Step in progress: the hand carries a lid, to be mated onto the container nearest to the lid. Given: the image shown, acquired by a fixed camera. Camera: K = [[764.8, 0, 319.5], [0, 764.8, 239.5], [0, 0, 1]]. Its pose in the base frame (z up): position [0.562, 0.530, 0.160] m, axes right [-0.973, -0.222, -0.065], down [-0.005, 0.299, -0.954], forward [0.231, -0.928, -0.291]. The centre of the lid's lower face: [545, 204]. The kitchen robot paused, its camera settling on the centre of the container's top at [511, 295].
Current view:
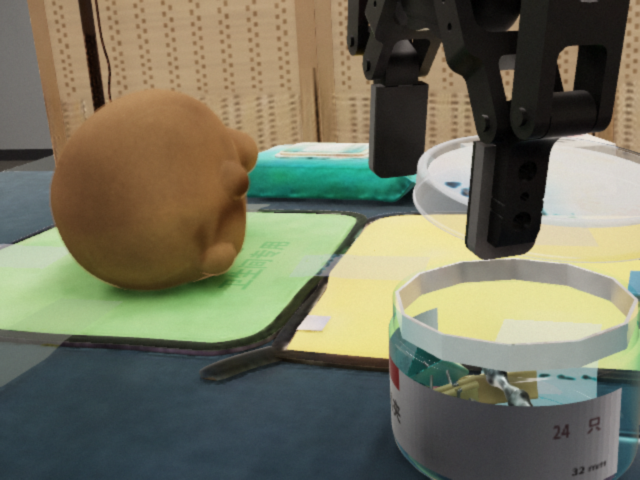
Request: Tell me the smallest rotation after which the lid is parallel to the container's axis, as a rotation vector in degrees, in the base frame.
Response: [6, 6, 0]
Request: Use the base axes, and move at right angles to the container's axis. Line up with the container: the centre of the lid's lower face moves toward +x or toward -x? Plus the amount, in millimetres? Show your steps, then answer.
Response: Move to the right ≈ -12.7 mm, along [-1.00, 0.03, 0.00]
Move away from the viewer ≈ -0.8 mm, along [-0.03, -1.00, 0.00]
x: -12.7 × -1.0 + -0.8 × -0.03 = 12.7 mm
Answer: +x, 12.7 mm
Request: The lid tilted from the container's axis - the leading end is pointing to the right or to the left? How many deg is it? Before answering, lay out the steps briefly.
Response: Leading end at [545, 204]
10 mm back along its center line: [549, 180]
If it were straight, that would be at [546, 179]
The difference has a component of 3.1 px to the right
At about 2.71 px/mm, that's 3.1 / 2.71 = 1.1 mm
Its top leans asin(1.1 / 10) = 6° that way, so its leading end points to the left
Answer: Left, 6°
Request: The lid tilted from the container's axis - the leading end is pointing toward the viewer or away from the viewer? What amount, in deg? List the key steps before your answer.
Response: If it were straight, the lid would be seen about 75° from end-on
It's seen about 69° from end-on
Its top leans 75 - 69 = 6° toward the viewer, so its leading end points away from the viewer
Answer: Away, 6°
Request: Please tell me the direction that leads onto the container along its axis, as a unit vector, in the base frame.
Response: [0.00, 0.00, -1.00]
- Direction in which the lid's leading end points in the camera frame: [-0.02, 0.91, 0.41]
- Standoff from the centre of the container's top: 37.9 mm
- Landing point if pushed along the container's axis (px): [543, 295]
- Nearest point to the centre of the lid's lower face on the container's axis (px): [512, 205]
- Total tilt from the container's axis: 9°
